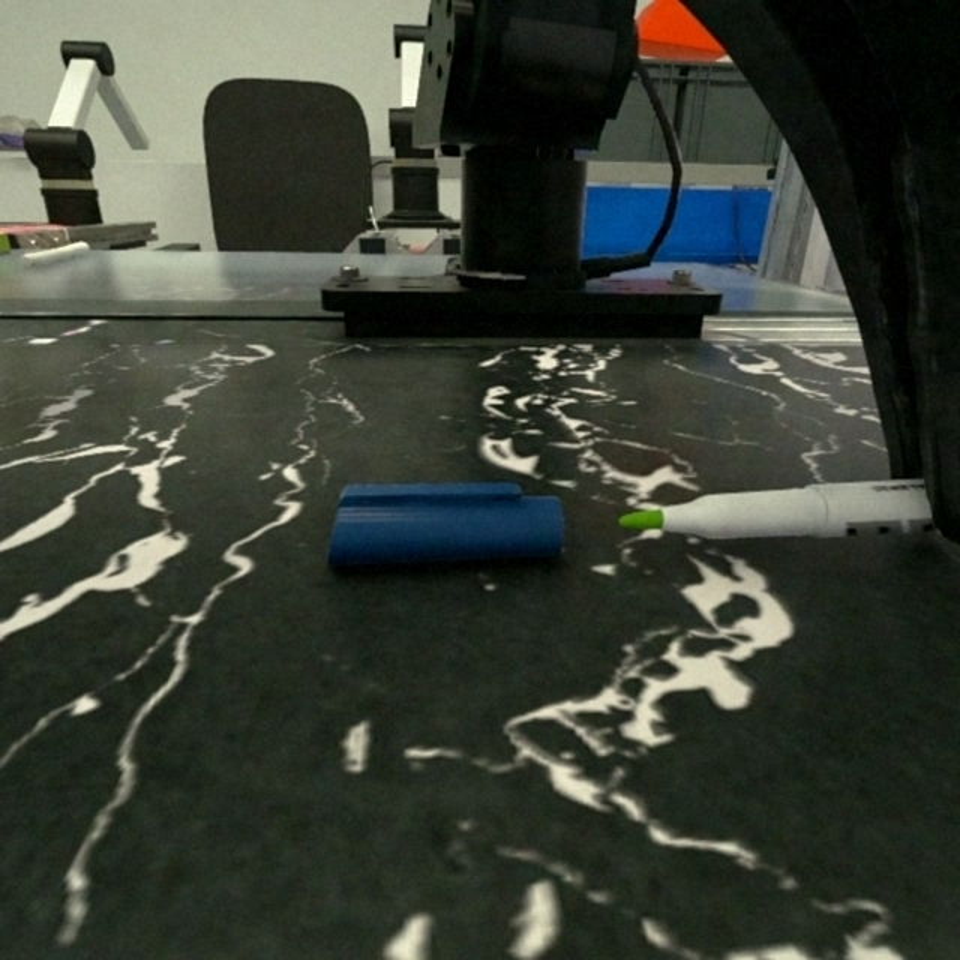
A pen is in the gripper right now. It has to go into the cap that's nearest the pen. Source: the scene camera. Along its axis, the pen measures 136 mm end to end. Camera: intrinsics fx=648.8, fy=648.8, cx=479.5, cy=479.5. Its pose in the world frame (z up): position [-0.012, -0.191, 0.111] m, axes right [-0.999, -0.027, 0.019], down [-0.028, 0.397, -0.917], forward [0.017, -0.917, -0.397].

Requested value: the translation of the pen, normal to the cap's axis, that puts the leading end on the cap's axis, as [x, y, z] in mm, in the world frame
[0.3, -2.5, -1.8]

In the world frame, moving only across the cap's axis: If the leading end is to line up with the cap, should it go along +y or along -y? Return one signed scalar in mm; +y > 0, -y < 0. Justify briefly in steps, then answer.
Move toward the bottom of the picture ≈ 0.4 mm, along [-0.06, 0.46, -0.89]
Move to the far side ≈ 3.1 mm, along [0.12, -0.88, -0.46]
y: 0.4 × 0.46 + 3.1 × -0.88 = -2.5 mm
=> -2.5

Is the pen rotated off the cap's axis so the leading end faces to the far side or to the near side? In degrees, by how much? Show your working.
Leading end at (619, 521)
50 mm back along its center line: (876, 507)
If it were straight, that would be at (876, 514)
The difference has a component of 0.8 px to the near side
At about 3.75 px/mm, that's 0.8 / 3.75 = 0.2 mm
Its back end leans asin(0.2 / 50) = 0° that way
=> 0 degrees

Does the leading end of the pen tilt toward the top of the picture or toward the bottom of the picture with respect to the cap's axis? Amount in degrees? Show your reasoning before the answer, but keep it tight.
Leading end at (619, 521)
50 mm back along its center line: (876, 507)
If it were straight, that would be at (876, 514)
The difference has a component of 7.1 px toward the top of the picture
At about 5.31 px/mm, that's 7.1 / 5.31 = 1.3 mm
Its back end leans asin(1.3 / 50) = 1° that way, so its leading end points toward the bottom of the picture
=> Down, 1 degree

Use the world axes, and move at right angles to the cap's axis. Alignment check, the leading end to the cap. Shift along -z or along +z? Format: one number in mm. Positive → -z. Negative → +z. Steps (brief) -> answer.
Move toward the bottom of the picture ≈ 0.4 mm, along [-0.06, 0.46, -0.89]
Move to the far side ≈ 3.1 mm, along [0.12, -0.88, -0.46]
z: 0.4 × -0.89 + 3.1 × -0.46 = -1.8 mm
=> 1.8

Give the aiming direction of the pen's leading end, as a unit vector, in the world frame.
[0.99, 0.14, -0.02]

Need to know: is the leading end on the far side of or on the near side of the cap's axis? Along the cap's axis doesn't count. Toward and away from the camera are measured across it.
Near side
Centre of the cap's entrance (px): (557, 525)
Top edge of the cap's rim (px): (556, 500)
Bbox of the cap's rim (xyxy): [551, 500, 562, 551]
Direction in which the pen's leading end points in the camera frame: [-0.99, 0.05, -0.10]
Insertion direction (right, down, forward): [-0.99, 0.02, -0.10]
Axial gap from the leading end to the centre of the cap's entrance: 10.8 mm
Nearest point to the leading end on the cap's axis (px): (614, 524)
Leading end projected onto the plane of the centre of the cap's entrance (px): (560, 523)
